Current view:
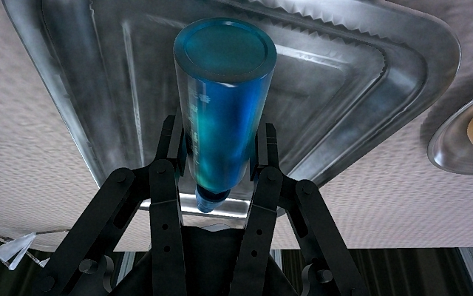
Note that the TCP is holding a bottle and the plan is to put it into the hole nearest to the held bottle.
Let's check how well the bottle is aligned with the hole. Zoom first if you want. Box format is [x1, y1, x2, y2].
[170, 110, 290, 230]
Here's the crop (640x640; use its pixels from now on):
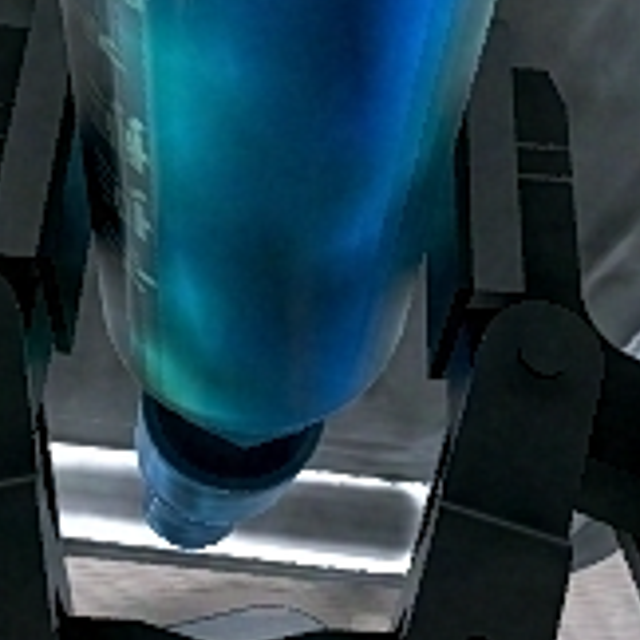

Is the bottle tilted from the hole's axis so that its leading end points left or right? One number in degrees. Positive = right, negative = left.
8.1

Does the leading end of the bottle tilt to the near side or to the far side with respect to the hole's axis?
Far side

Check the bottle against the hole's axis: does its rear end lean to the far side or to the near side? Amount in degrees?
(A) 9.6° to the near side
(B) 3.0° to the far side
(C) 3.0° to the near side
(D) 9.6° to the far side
C

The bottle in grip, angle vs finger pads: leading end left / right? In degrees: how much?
0.2° left

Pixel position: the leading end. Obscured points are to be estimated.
[250, 373]

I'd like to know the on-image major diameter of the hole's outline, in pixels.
160

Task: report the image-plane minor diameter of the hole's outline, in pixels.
146

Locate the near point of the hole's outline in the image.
[204, 473]

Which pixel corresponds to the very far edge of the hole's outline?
[264, 337]

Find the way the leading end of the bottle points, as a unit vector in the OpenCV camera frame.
[-0.09, 0.52, 0.85]

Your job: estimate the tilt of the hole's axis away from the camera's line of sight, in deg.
24.7

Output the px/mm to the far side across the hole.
6.0

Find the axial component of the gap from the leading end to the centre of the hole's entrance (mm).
12

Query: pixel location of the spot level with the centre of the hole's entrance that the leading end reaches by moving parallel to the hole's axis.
[236, 404]

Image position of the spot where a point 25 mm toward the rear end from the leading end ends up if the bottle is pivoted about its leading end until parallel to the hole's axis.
[284, 296]
